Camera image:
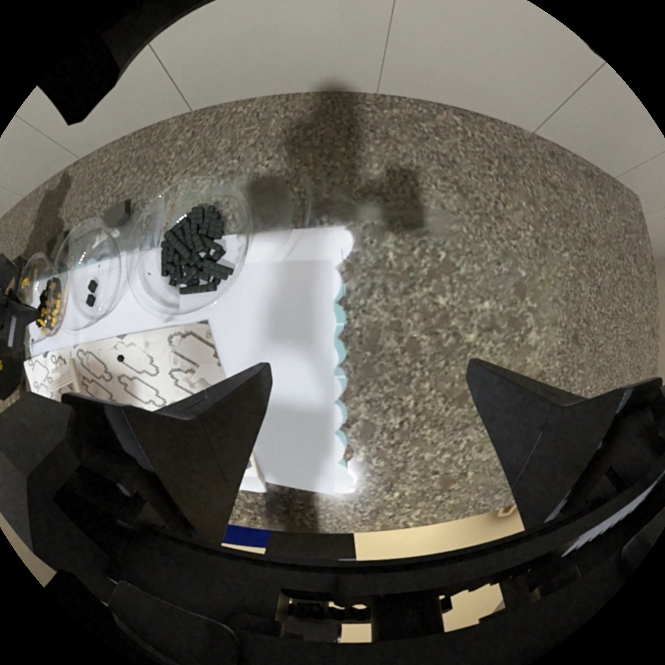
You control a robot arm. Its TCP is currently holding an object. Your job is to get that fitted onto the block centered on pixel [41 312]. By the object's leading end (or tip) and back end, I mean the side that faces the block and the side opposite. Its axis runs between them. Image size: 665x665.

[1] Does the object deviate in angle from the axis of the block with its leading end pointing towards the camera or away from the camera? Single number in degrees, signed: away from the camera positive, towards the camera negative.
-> -1

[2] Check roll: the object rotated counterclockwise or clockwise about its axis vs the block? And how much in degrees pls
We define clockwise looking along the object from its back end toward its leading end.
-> Can't tell exactly from this view: somewhere between 3 degrees clockwise and 33 degrees counterclockwise. I'd look again from closer, or from another side.

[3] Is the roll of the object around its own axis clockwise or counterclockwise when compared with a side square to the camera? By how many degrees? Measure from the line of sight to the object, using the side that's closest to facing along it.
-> Can't tell exactly from this view: somewhere between 27 degrees clockwise and 10 degrees counterclockwise. I'd look again from closer, or from another side.

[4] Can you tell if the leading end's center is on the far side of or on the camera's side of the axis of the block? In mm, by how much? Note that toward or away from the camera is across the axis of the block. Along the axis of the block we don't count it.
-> Hard to tell from this view: somewhere between 22.0 mm to the camera's side and 2.0 mm to the camera's side. A closer look or another angle would help.

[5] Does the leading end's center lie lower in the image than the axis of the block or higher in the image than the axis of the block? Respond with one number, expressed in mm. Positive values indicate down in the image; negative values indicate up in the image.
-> 1.2
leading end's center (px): (40, 312)
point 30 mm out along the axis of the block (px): (29, 311)
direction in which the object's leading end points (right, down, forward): [0.01, -0.02, 1.00]

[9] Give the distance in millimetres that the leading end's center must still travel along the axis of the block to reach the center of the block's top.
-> Can't tell exactly at this size: roughly 0 to 34 mm. A closer look would help.
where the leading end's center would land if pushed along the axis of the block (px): (42, 312)
